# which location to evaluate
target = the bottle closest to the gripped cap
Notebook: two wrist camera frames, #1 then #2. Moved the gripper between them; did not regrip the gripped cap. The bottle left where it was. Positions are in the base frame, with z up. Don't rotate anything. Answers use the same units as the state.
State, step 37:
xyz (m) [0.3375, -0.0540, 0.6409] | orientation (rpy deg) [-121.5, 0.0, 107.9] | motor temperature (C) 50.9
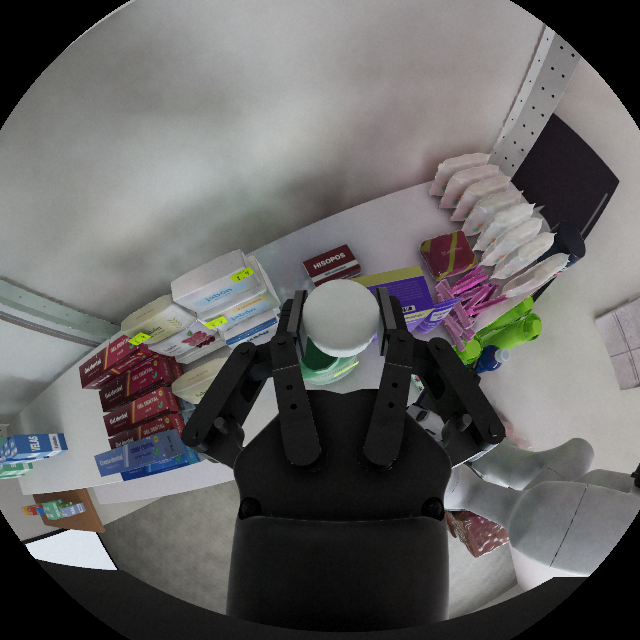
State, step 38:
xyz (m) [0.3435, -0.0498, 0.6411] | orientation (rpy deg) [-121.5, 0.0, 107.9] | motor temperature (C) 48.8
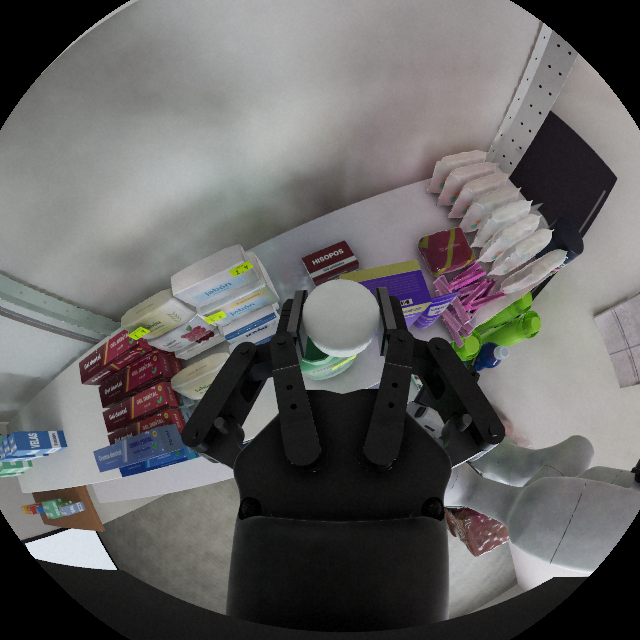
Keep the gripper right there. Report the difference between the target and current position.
[0.0000, 0.0000, 0.0000]
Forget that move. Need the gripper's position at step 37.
[0.3375, -0.0540, 0.6409]
